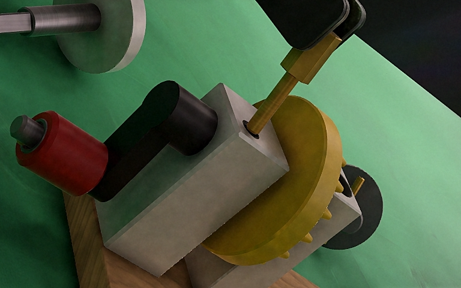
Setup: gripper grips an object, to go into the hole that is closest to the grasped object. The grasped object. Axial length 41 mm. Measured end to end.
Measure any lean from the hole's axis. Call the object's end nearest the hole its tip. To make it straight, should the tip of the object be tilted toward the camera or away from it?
The tip should be tilted 5° away from the camera.
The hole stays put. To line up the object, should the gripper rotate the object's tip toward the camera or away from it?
Rotate the tip 5° away from the camera.
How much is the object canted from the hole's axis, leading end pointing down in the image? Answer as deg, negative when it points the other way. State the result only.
13
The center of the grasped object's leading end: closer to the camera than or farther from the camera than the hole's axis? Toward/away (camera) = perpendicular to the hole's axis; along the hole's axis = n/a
closer
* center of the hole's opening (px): x=250, y=129
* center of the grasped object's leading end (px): x=251, y=131
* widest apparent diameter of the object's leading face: 15 px
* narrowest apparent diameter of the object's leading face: 3 px
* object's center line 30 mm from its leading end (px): x=307, y=57
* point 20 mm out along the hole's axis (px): x=296, y=91
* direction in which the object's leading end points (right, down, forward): [-0.59, 0.78, 0.21]
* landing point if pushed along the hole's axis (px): x=249, y=132
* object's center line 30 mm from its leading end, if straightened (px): x=320, y=72
